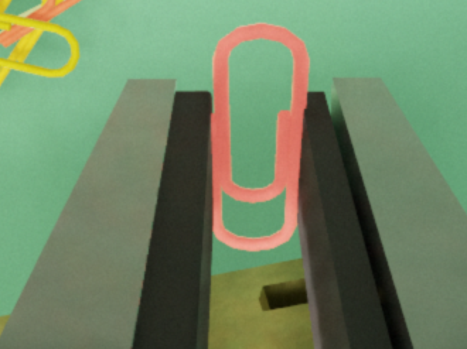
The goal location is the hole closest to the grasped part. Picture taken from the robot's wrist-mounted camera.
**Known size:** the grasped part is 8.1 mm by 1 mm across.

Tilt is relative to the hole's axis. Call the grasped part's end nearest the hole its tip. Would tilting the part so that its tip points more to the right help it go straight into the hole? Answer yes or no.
yes
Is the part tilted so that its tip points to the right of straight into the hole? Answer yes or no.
no
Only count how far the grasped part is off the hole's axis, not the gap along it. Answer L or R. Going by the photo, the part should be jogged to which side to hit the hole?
R
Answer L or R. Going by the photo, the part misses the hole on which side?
L
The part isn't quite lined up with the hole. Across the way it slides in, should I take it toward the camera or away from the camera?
toward
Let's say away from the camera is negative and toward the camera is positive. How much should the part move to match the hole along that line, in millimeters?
+1 mm
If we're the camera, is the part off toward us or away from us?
away from us
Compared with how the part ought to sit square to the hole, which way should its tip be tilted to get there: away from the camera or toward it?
Toward it
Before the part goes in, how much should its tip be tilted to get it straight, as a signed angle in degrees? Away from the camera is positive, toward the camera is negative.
-19.5°
